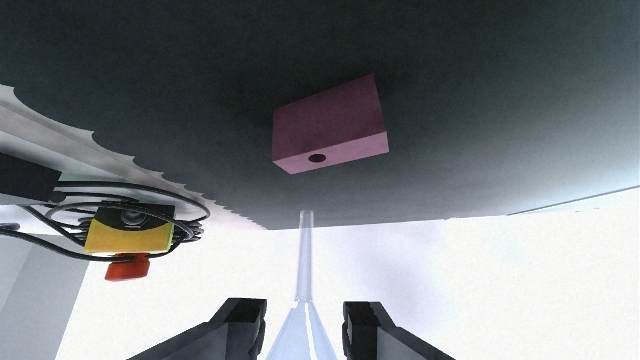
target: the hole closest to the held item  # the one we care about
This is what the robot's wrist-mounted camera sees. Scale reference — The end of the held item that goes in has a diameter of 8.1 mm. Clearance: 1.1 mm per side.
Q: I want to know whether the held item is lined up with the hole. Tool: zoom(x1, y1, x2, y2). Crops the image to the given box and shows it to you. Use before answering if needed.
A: zoom(170, 100, 380, 310)
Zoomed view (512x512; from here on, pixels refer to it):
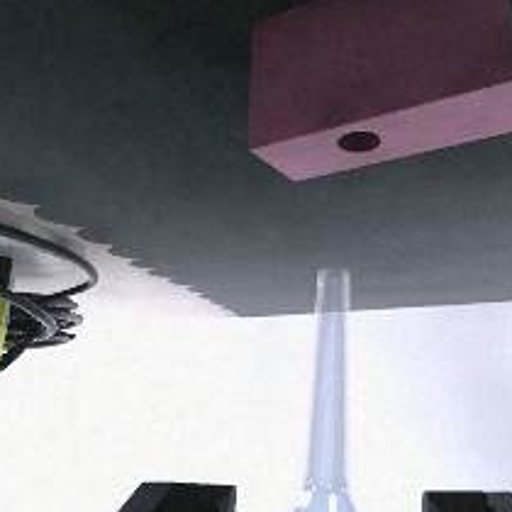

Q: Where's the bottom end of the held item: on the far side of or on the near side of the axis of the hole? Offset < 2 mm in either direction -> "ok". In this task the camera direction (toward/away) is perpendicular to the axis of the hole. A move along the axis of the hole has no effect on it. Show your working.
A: Leading end at (333, 272), hole at (359, 142)
Gap along the axis ≈ 31.7 mm
Pushed straight in, it lands at (329, 132)
Its miss has a component of 10.8 px to the near side
Scale that way ≈ 2.12 px/mm
Offset = 10.8 / 2.12 = 5.1 mm
Answer: Near side

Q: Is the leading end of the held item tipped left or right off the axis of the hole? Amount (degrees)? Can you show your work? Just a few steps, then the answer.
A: Leading end at (333, 272)
30 mm back along its center line: (327, 443)
If it were straight, that would be at (339, 442)
The difference has a component of 10.5 px left
At about 5.9 px/mm, that's 10.5 / 5.9 = 1.8 mm
Its back end leans asin(1.8 / 30) = 3° that way, so its leading end points right
Answer: 3 degrees right

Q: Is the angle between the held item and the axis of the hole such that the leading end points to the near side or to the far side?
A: Far side
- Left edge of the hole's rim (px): (336, 143)
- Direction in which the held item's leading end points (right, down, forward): [0.00, -0.85, 0.53]
